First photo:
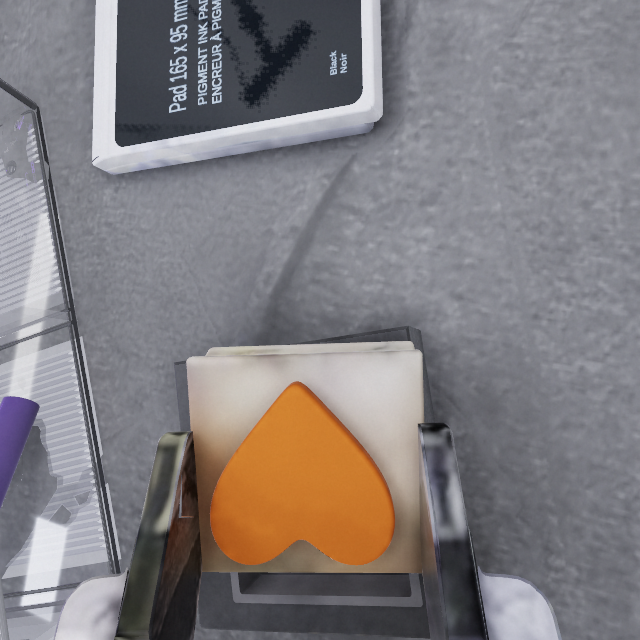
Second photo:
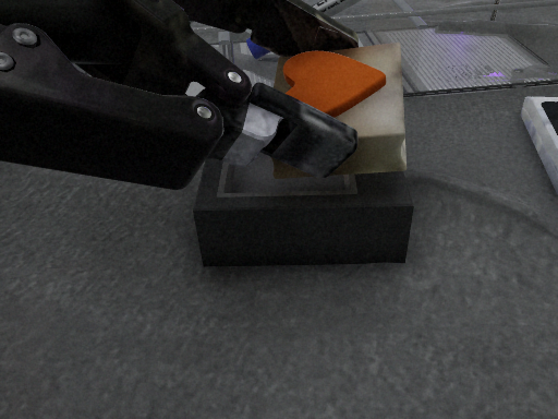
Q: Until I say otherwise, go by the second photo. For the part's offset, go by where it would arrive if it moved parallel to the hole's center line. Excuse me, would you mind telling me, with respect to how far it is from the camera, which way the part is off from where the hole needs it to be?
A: Too near the camera

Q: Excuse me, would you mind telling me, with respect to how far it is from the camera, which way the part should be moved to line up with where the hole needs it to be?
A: Farther from the camera

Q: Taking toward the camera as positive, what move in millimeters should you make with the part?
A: -11 mm

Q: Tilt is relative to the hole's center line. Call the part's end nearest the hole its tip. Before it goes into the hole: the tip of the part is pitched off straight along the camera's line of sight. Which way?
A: Away from the lens

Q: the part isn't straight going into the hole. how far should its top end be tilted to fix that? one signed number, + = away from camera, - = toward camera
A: +13°

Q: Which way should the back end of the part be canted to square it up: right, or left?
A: It should be canted right.

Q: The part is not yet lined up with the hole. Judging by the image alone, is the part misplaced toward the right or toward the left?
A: Toward the right

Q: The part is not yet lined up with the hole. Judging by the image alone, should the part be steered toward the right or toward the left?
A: Toward the left

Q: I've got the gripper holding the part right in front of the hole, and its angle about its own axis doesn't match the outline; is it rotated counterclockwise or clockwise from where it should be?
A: It's rotated 7° clockwise from where it should be.

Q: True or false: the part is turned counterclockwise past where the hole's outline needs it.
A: False

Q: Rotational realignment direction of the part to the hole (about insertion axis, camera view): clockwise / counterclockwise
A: counterclockwise
